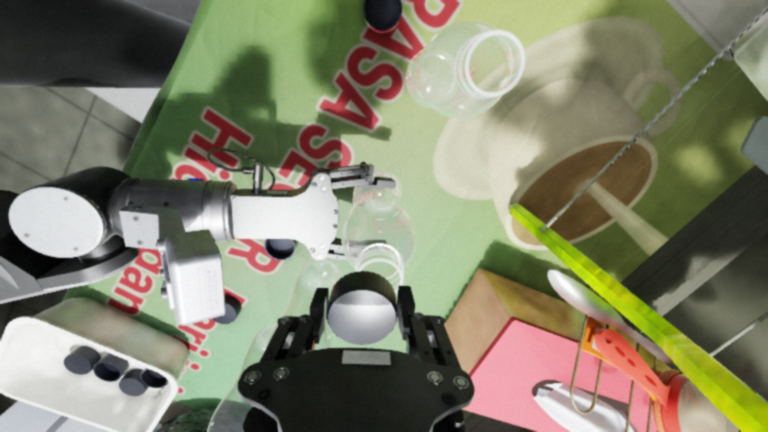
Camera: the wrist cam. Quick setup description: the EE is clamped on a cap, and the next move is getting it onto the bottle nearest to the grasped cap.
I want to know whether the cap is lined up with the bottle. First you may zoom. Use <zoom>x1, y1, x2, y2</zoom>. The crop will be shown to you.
<zoom>290, 230, 430, 370</zoom>
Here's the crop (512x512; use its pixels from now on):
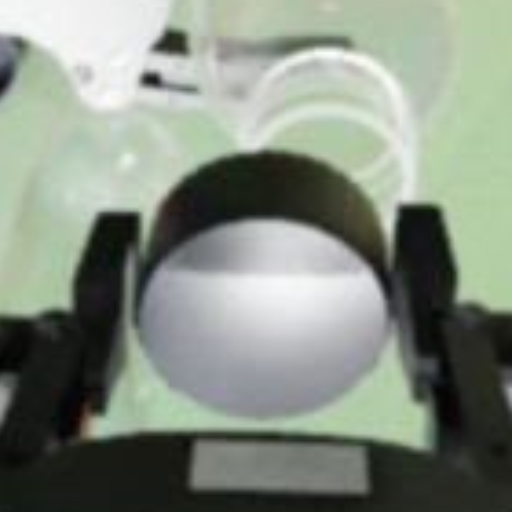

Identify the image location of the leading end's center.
(267, 253)

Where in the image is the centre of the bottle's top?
(327, 185)

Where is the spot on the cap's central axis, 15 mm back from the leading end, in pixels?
(264, 312)

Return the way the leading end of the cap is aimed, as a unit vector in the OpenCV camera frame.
[-0.03, -0.37, 0.93]

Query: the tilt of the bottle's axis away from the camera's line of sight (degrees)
32.5 degrees

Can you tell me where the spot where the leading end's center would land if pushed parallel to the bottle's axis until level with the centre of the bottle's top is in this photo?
(272, 176)

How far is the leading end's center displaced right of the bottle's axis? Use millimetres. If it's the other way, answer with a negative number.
-10.4

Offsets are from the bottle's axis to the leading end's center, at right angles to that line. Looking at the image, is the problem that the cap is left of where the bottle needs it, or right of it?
It's left of it.

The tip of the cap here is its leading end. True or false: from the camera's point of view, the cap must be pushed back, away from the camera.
True

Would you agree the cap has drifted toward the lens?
Yes
